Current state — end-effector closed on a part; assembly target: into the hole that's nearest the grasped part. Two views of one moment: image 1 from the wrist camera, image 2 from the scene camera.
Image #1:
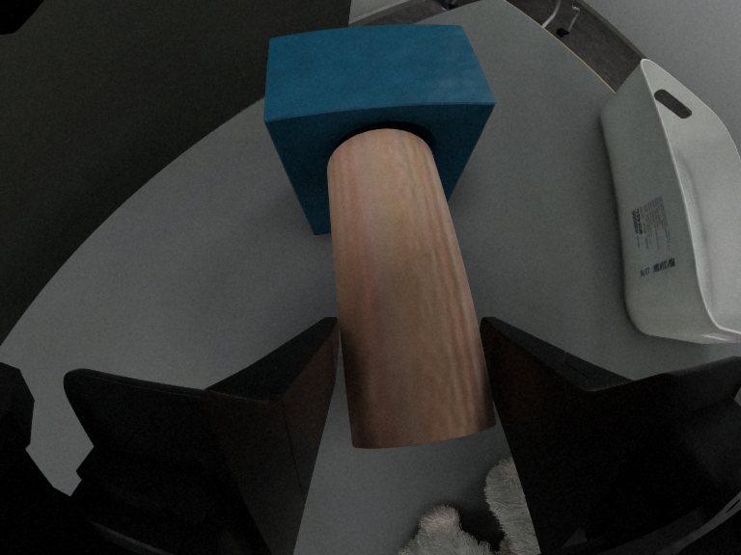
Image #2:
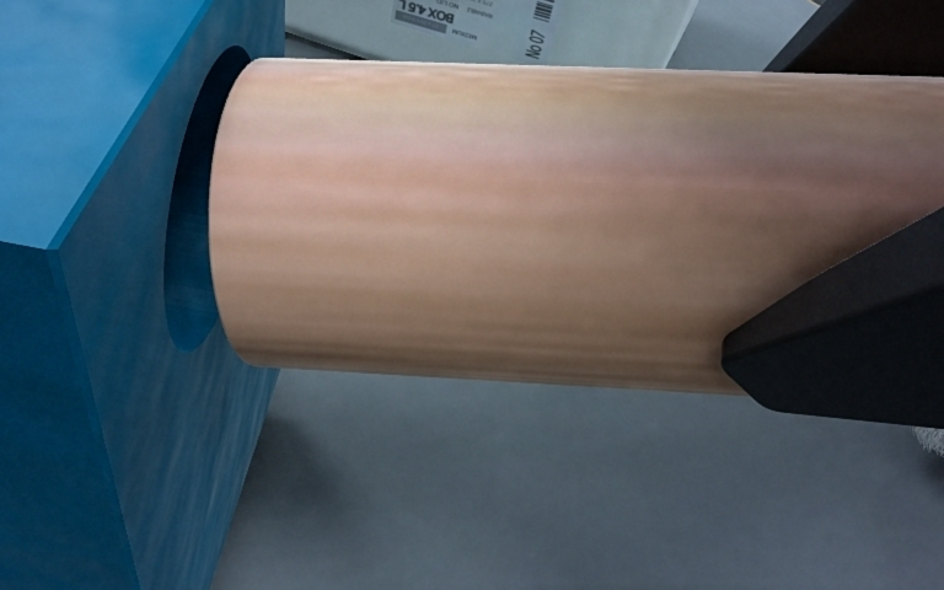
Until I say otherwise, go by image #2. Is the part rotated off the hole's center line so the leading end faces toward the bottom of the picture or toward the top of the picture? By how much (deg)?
8° down

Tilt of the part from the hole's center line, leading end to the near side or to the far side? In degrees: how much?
7° to the far side

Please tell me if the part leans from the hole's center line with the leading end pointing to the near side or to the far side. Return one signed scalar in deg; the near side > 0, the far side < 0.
-7

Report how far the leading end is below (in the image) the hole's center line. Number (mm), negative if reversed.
+1

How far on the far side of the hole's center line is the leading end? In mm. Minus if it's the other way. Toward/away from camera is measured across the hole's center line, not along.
-4

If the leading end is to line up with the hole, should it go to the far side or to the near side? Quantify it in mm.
4 mm to the far side
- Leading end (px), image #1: (380,167)
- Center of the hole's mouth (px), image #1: (384,153)
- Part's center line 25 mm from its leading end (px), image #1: (389,217)
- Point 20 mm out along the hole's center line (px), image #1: (391,195)
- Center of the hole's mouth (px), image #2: (217,201)
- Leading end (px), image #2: (265,214)
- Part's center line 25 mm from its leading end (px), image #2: (438,222)
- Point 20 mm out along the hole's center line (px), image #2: (352,227)
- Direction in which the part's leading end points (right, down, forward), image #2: [-0.99, -0.05, 0.09]
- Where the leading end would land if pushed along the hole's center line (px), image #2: (210,204)
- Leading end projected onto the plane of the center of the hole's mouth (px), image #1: (378,151)

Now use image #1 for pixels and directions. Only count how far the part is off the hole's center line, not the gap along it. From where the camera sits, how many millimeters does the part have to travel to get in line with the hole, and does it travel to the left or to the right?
3 mm, to the right

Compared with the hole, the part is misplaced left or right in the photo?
Left
